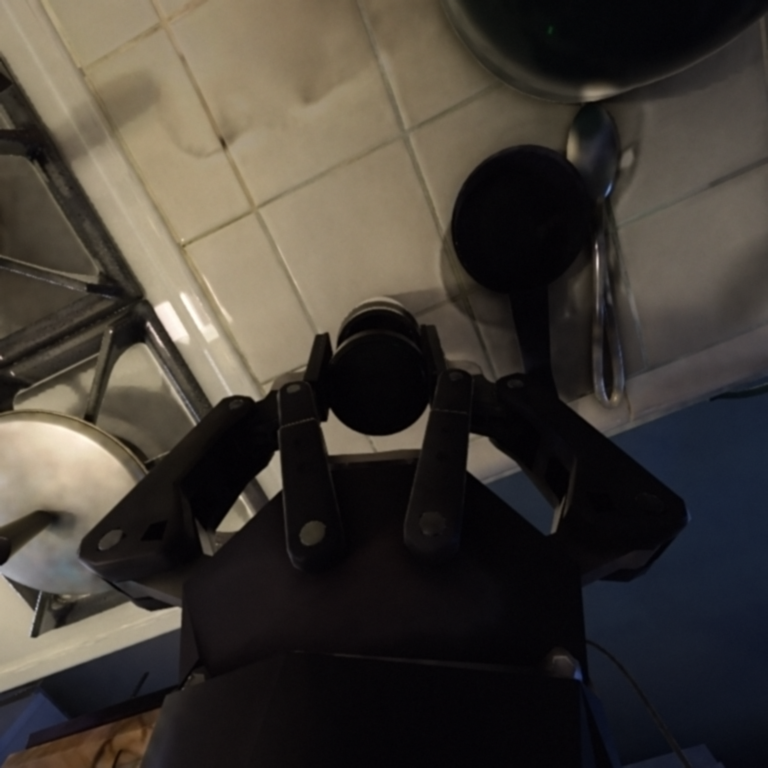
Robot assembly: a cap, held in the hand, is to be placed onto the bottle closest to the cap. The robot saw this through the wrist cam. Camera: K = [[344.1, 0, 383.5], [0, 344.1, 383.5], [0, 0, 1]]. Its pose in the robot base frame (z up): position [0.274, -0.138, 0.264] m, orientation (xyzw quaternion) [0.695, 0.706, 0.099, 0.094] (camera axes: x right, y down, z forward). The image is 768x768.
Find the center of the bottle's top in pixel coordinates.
(379, 352)

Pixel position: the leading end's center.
(378, 378)

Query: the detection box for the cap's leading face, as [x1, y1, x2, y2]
[329, 328, 428, 423]

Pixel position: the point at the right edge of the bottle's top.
(423, 352)

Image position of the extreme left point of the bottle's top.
(335, 352)

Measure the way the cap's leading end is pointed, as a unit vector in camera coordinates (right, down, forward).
[0.00, -0.31, 0.95]

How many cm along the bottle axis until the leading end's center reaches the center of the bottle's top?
Unclear from nearly end-on: probably 0 to 0.9 cm. A side view would help.

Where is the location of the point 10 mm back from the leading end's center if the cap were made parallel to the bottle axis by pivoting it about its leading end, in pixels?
(378, 384)

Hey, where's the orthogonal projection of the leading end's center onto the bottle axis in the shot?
(379, 355)

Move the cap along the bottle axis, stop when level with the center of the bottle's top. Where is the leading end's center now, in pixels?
(378, 374)

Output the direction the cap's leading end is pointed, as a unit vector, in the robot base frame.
[-0.04, 0.00, -1.00]

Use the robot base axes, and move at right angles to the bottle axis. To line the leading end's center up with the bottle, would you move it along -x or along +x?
-x

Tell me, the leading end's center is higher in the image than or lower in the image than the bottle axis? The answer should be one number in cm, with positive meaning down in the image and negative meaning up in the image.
1.0

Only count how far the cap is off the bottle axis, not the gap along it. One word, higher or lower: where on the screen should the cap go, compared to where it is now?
higher

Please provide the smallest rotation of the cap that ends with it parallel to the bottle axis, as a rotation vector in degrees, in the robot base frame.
[0, -2, 0]

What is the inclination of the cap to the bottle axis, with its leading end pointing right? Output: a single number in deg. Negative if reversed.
0

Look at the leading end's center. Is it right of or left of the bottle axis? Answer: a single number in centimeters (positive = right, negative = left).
0.0

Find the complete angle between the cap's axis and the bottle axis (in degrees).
2
